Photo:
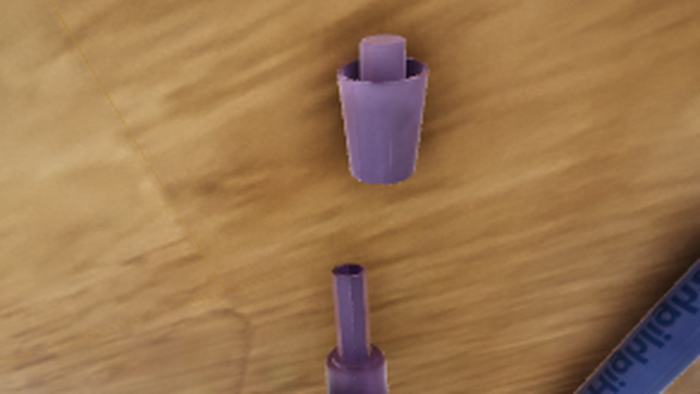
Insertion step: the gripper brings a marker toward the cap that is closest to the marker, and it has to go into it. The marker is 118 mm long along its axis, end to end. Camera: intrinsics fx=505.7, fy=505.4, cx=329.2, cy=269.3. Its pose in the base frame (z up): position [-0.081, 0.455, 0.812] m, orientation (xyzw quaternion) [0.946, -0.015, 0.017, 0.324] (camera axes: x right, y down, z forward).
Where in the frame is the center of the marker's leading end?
(349, 270)
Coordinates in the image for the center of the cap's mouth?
(382, 169)
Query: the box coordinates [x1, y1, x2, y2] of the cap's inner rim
[353, 157, 412, 183]
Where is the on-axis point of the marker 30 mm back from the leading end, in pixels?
(355, 368)
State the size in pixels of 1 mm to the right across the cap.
4.4
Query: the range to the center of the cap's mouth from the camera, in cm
11.9 cm
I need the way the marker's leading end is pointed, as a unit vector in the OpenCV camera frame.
[-0.08, -0.91, -0.41]
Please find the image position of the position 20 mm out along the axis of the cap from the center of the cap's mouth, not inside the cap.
(382, 241)
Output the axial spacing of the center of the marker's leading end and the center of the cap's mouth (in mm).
24.8 mm
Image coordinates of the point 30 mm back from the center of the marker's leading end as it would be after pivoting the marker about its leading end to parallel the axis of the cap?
(353, 351)
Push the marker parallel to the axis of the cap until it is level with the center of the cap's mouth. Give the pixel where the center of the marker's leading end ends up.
(344, 182)
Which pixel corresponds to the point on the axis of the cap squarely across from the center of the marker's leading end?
(383, 256)
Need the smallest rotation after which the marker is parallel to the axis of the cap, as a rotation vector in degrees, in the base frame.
[13, 1, 0]
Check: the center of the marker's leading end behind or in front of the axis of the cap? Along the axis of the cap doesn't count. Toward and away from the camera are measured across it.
in front
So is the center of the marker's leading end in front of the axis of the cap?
yes
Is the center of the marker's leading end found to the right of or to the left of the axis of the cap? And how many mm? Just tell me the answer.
left, 8.8 mm
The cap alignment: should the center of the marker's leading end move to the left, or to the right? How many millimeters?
right, 8.8 mm
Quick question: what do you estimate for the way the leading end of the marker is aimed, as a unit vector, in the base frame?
[-0.05, 0.97, -0.23]
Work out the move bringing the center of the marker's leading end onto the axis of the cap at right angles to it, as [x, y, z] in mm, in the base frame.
[9.2, 0.4, -4.8]
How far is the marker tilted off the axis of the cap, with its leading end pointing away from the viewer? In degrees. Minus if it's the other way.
13.3
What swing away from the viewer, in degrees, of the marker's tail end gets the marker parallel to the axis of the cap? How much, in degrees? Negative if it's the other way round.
13.3
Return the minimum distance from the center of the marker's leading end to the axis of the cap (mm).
10.4 mm
